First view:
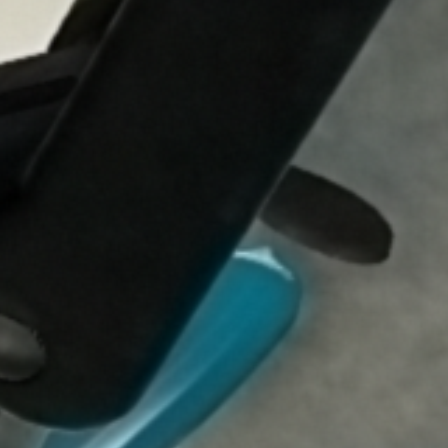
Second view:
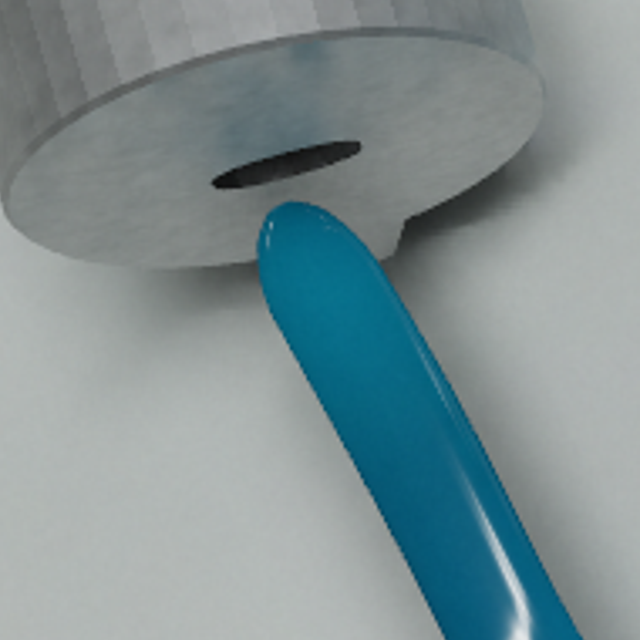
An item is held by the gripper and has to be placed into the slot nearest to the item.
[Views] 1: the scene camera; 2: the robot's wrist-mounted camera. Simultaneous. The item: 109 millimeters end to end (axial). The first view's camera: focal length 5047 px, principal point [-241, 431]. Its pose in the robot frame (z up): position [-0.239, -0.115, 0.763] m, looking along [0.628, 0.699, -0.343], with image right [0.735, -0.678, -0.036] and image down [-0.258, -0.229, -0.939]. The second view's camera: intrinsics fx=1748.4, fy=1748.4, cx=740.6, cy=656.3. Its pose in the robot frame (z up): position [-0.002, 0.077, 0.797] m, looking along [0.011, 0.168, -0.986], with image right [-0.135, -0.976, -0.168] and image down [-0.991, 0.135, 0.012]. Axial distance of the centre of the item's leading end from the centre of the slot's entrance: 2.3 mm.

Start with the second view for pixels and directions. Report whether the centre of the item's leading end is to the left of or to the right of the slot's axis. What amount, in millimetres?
Left, 1.7 mm
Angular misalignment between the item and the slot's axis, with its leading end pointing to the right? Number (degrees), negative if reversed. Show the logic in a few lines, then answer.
Leading end at [281, 208]
30 mm back along its center line: [425, 476]
If it were straight, that would be at [366, 499]
The difference has a component of 62.7 px to the right
At about 10.35 px/mm, that's 62.7 / 10.35 = 6.1 mm
Its rear end leans asin(6.1 / 30) = 12° that way, so its leading end points to the left
Answer: -12
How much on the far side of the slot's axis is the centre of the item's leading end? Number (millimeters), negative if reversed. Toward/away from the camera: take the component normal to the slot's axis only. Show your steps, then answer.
The second view: leading end at [281, 208], slot at [287, 165]
The first view: leading end at [267, 258], slot at [315, 212]
Let g be the gap along the axis, d the offset away from the second view's camera, and s the offset to the right in the second view
s ≈ -1.7 mm
In the second view it looks 3.8 mm out along the axis: 0.93 g + 0.36 d = 3.8
In the first view it looks 1.6 mm across the axis (down is positive): 0.64 d + 0.77 s = 1.6
Solving: g = 2.3 mm, d = 4.5 mm
Answer: +4.5
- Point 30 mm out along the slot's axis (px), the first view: [102, 315]
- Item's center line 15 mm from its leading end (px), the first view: [195, 325]
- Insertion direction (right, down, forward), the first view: [0.62, -0.29, 0.73]
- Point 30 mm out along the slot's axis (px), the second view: [374, 463]
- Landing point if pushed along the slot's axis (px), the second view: [275, 186]
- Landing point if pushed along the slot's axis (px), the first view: [282, 251]
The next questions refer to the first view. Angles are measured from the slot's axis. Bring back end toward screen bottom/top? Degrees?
Toward screen top, 9°
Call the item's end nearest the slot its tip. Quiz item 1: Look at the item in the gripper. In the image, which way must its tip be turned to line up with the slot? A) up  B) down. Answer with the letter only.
B
